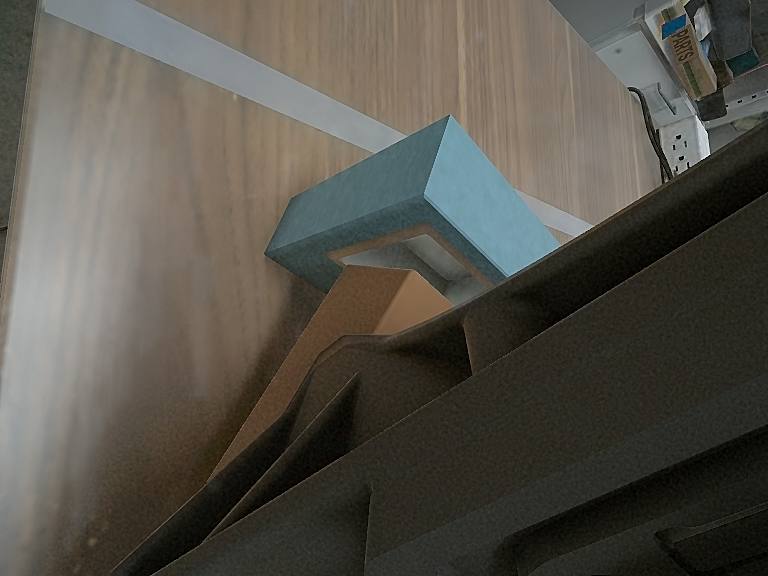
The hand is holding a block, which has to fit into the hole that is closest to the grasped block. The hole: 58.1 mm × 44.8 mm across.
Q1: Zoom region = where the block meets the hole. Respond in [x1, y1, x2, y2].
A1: [240, 80, 620, 460]
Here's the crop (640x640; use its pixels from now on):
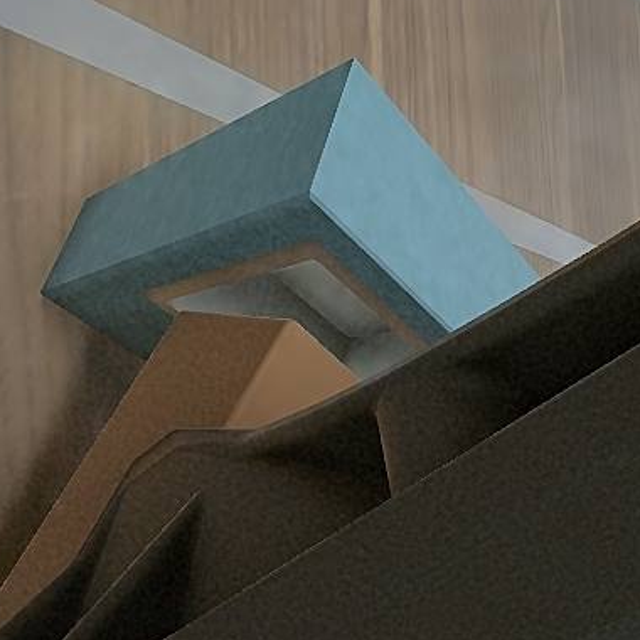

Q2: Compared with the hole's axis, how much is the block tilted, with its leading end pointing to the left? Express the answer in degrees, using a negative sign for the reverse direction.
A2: -13.0

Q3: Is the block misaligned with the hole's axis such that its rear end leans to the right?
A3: no

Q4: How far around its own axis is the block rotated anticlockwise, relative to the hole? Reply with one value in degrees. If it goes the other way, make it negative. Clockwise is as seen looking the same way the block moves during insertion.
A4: 1.8

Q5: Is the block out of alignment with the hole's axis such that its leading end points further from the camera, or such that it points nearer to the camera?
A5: nearer

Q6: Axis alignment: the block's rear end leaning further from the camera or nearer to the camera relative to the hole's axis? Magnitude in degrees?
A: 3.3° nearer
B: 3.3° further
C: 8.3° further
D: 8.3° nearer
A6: C

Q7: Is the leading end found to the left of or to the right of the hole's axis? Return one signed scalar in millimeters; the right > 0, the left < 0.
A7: 0.7

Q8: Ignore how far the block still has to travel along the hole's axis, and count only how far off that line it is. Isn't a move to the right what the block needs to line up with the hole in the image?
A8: No

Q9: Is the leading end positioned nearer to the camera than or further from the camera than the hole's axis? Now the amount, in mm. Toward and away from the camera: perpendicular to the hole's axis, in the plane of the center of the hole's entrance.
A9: nearer, 5.7 mm

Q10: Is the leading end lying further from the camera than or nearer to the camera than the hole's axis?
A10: nearer
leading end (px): [316, 385]
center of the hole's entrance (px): [322, 354]
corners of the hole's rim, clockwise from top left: [164, 301], [315, 258], [481, 407], [327, 418]
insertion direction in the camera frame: [0.30, -0.86, 0.41]
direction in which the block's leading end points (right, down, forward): [0.50, -0.83, 0.24]
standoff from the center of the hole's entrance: 10.0 mm
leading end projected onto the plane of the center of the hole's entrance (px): [328, 343]
